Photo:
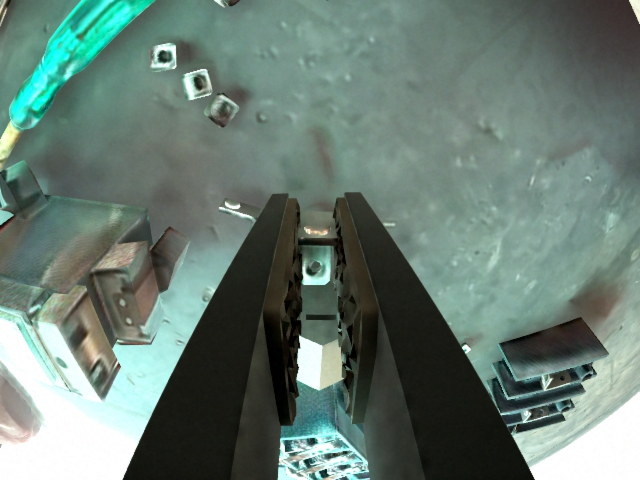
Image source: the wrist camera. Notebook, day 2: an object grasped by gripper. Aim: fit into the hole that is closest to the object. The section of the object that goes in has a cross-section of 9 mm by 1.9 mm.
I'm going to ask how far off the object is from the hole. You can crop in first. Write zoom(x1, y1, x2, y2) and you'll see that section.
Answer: zoom(210, 170, 380, 340)
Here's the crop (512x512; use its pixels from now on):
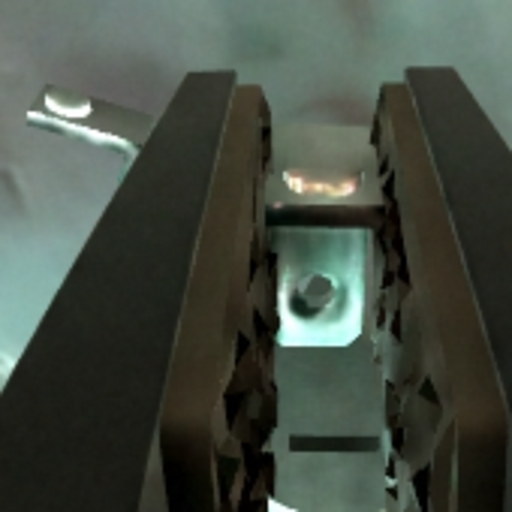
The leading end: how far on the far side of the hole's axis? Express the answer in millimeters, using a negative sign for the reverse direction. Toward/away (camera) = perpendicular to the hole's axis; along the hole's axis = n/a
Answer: -0.4
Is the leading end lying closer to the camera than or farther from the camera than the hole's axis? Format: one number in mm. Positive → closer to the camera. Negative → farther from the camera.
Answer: 0.4
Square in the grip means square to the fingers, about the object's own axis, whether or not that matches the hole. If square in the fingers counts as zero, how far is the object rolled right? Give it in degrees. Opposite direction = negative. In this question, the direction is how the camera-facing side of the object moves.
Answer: 1
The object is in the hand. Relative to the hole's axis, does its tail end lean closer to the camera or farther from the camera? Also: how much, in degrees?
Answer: 1° farther
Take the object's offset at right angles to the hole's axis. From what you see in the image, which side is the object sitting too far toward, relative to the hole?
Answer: The left
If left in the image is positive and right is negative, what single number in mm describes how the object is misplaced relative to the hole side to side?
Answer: +2.7 mm
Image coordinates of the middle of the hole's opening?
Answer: (334, 443)
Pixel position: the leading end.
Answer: (313, 339)
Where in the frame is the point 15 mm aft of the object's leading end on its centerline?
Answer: (317, 202)
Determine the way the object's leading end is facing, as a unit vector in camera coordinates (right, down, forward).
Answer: [-0.04, 0.88, 0.47]
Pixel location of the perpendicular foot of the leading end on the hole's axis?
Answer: (341, 338)
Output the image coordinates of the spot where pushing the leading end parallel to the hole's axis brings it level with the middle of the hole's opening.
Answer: (309, 445)
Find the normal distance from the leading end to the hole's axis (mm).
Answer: 2.7
